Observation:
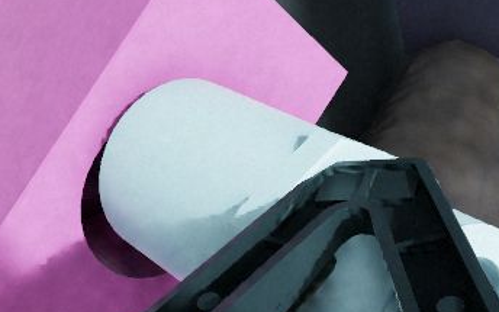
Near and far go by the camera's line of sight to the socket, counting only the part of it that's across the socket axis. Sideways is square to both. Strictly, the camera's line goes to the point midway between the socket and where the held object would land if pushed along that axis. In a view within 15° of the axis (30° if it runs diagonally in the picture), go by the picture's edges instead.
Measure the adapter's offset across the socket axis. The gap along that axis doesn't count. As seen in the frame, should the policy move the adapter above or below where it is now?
Below
